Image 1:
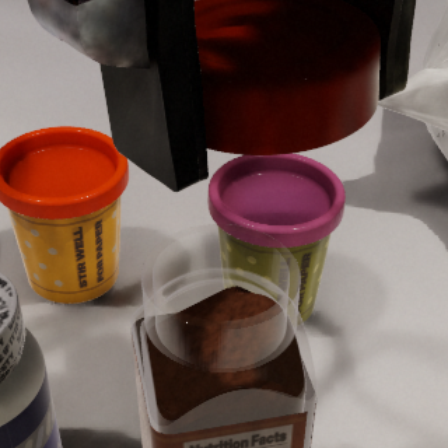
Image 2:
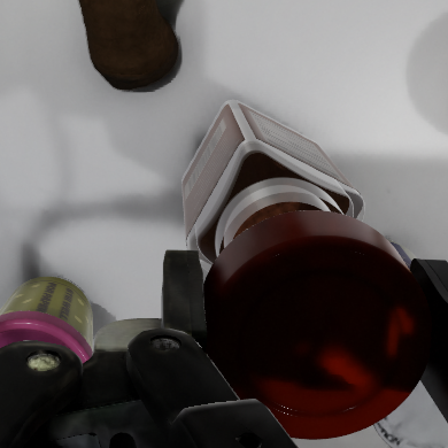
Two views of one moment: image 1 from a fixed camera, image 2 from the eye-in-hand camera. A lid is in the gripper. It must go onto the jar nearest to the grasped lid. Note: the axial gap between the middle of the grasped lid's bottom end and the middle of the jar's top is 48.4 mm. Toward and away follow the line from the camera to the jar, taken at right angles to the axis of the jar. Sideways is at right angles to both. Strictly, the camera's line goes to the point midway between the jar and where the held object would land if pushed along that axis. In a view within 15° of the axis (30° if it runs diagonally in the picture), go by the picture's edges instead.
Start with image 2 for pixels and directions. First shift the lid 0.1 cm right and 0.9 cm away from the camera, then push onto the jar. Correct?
Not yet. Tilt the lid's tail end 5 degrees towards the camera, pivoting on its leading end. Then make that move, and guide it straight on.

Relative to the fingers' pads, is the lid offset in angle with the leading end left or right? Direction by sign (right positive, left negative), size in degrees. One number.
0
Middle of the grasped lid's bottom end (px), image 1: [265, 98]
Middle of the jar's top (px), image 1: [221, 272]
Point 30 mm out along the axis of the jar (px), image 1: [222, 166]
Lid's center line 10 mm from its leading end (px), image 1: [264, 49]
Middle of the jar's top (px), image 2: [289, 260]
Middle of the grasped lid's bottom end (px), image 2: [305, 308]
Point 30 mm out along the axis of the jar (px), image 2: [309, 307]
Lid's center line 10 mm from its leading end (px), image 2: [315, 334]
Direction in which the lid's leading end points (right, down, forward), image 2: [0.01, -0.26, 0.96]
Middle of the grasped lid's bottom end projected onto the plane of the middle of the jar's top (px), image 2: [274, 231]
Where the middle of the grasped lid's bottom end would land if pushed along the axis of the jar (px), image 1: [257, 282]

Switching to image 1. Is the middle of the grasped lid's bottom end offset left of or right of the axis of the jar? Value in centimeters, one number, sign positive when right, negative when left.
0.9
